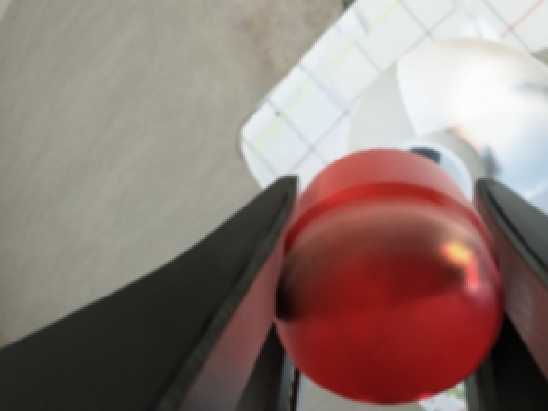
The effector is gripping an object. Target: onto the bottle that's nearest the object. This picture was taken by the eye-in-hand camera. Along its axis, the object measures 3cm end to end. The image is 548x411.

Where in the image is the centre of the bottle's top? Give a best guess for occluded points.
[421, 190]
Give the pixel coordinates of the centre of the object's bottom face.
[383, 231]
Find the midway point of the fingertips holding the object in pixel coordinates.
[383, 214]
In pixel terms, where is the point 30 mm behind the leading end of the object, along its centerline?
[391, 325]
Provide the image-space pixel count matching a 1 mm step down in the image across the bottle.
4.5
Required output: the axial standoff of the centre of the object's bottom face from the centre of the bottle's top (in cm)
3.12 cm
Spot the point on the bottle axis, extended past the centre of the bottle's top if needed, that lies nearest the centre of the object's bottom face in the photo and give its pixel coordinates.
[365, 231]
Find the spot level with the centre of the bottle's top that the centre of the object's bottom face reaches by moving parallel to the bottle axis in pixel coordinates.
[434, 190]
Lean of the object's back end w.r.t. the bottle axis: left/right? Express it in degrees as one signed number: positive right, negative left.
+22
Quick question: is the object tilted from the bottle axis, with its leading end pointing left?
yes
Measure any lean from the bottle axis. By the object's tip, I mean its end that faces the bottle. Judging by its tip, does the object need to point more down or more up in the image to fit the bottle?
down
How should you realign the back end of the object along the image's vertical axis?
Tilt it up
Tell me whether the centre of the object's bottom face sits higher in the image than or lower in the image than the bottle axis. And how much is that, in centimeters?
higher, 0.03 cm
